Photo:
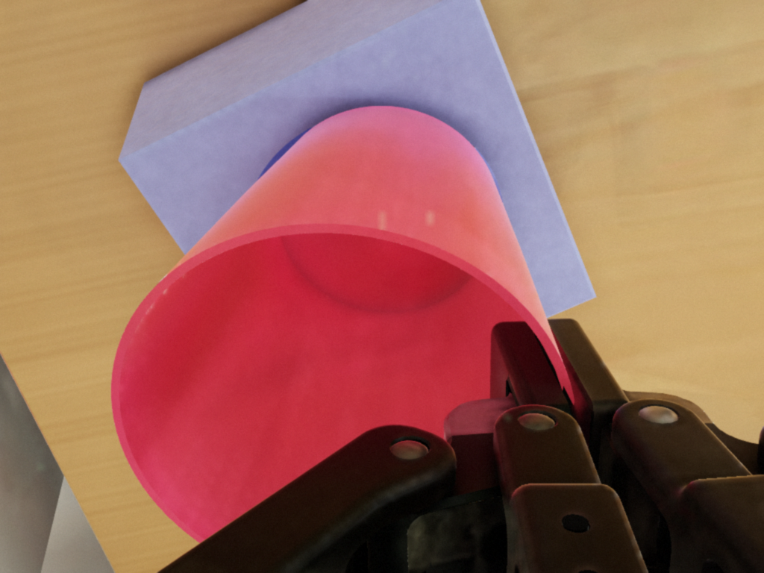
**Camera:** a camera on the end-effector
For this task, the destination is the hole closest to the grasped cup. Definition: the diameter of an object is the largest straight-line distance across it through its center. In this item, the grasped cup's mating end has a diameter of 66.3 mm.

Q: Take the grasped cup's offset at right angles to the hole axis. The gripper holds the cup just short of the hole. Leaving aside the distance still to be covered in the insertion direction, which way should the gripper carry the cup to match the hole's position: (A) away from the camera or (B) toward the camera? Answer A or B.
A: A

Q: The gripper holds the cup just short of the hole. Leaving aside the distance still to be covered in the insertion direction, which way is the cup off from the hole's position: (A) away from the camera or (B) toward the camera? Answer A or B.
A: B

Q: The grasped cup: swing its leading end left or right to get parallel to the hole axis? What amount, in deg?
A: left, 10.6°

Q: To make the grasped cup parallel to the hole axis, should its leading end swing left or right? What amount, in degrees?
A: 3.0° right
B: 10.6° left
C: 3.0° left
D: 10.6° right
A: B

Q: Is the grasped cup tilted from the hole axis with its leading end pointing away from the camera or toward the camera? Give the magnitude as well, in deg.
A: away, 4.9°

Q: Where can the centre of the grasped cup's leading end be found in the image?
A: (385, 214)

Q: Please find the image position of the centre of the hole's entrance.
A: (375, 233)

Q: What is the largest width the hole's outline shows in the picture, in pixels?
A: 261 px

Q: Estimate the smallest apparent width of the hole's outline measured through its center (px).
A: 226 px

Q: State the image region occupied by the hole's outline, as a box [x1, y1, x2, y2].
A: [244, 110, 504, 338]

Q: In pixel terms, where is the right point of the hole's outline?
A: (503, 205)

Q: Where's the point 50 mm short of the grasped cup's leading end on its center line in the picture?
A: (362, 322)

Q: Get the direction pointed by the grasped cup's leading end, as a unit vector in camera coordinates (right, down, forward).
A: [0.09, -0.50, 0.86]

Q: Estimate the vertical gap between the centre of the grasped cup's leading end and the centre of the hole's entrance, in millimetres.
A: 6 mm

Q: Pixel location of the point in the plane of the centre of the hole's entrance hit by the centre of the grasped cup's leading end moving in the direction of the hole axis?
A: (382, 203)

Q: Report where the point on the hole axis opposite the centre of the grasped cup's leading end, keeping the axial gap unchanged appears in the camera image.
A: (378, 244)

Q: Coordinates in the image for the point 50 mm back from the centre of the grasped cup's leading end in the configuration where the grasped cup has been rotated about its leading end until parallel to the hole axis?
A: (411, 332)
